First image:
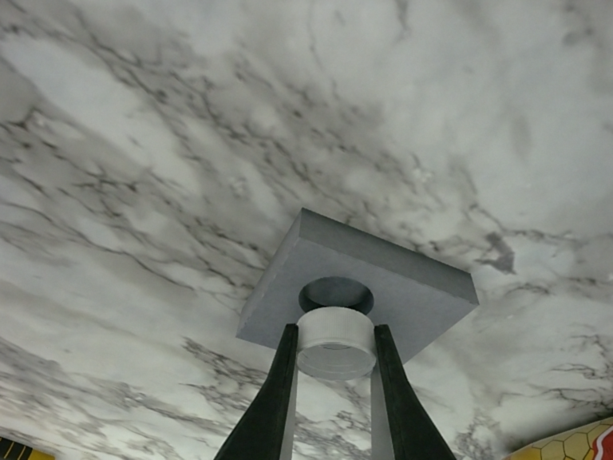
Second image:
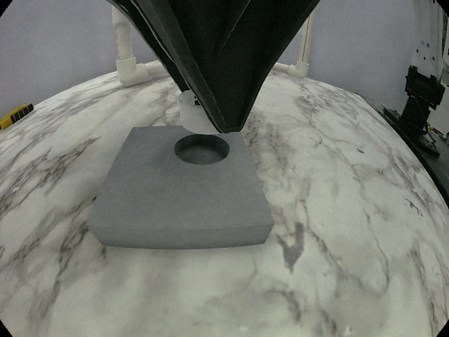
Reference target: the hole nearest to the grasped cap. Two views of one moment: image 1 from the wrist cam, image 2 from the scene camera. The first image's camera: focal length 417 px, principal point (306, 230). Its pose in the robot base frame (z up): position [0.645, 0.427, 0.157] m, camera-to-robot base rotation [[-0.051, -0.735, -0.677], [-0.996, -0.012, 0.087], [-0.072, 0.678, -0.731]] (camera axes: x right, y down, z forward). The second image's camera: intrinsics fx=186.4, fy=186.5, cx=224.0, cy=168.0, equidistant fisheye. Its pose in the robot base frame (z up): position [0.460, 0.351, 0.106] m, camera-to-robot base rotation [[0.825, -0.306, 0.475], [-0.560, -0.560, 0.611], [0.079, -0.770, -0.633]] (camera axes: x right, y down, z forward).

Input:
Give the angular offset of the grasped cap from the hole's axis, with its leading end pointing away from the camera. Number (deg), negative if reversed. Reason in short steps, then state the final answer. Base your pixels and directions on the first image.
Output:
If it were straight, the grasped cap would be seen about 56° from end-on
It's seen about 60° from end-on
Its tail end leans 60 - 56 = 4° farther from the camera, so its leading end points closer to the camera
Answer: -4
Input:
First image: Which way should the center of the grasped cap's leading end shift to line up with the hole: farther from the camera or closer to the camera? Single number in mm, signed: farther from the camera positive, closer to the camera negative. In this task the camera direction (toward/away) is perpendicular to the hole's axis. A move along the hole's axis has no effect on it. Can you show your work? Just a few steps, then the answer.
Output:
The first image: leading end at (335, 326), hole at (335, 301)
The second image: leading end at (209, 121), hole at (201, 147)
Let g be the gap along the axis, d the offset away from the first image's camera, and s the offset to the right in the first image
s ≈ 0.0 mm
In the first image it looks 9.6 mm out along the axis: 0.79 g + 0.61 d = 9.6
In the second image it looks 14.1 mm out along the axis: 0.84 g - 0.25 d - 0.48 s = 14.1
Solving: g = 15.5 mm, d = -4.3 mm
Answer: 4.3
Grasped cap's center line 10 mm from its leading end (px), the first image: (334, 350)
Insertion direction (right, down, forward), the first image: [0.07, -0.68, 0.73]
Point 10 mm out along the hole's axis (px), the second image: (202, 131)
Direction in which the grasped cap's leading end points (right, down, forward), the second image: [-0.03, 0.74, 0.67]
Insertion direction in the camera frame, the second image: [-0.08, 0.77, 0.63]
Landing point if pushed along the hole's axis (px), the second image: (208, 145)
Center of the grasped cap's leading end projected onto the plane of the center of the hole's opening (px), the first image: (336, 295)
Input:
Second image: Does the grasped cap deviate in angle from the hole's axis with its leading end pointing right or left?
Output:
Right
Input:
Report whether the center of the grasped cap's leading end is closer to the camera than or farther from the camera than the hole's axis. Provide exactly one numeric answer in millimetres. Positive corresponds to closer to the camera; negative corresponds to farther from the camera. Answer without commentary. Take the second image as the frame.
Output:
-2.1
